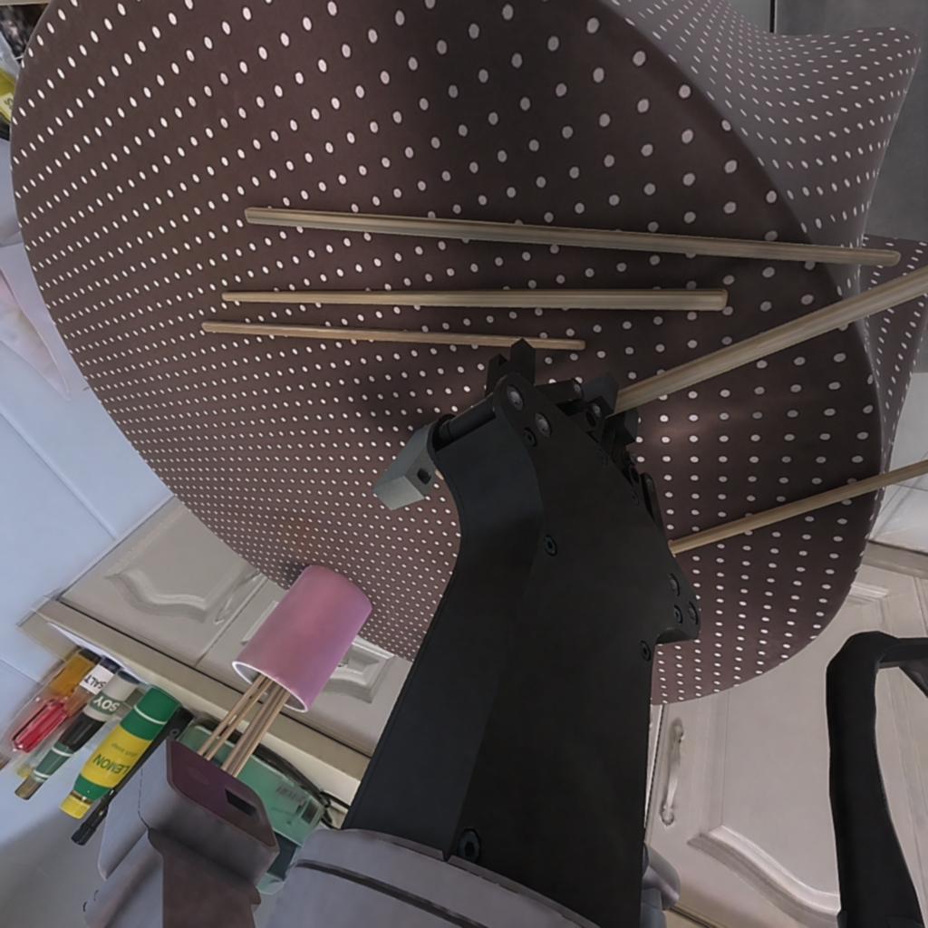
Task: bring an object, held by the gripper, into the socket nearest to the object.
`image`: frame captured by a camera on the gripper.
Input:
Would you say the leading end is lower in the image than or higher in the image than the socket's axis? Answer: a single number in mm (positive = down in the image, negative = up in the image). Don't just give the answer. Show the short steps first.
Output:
Leading end at (439, 472), socket at (424, 475)
Gap along the axis ≈ 13.9 mm
Pushed straight in, it lands at (422, 479)
Its miss has a component of 3.2 px down in the image
Scale that way ≈ 1.92 px/mm
Offset = 3.2 / 1.92 = 1.7 mm
=> 1.7
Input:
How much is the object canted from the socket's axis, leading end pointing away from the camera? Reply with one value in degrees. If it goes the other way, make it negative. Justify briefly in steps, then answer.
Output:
If it were straight, the object would be seen about 44° from end-on
It's seen about 40° from end-on
Its tail end leans 44 - 40 = 4° closer to the camera, so its leading end points farther from the camera
=> 4
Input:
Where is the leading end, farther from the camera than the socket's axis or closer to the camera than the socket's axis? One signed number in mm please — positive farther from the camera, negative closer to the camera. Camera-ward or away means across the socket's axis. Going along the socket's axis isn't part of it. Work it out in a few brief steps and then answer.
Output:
Leading end at (439, 472), socket at (424, 475)
Gap along the axis ≈ 13.9 mm
Pushed straight in, it lands at (422, 479)
Its miss has a component of 2.9 px closer to the camera
Scale that way ≈ 1.44 px/mm
Offset = 2.9 / 1.44 = 2.0 mm
=> -2.0
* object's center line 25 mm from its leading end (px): (472, 459)
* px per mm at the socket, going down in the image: 1.9
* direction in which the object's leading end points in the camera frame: [-0.63, 0.25, 0.73]
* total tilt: 4°
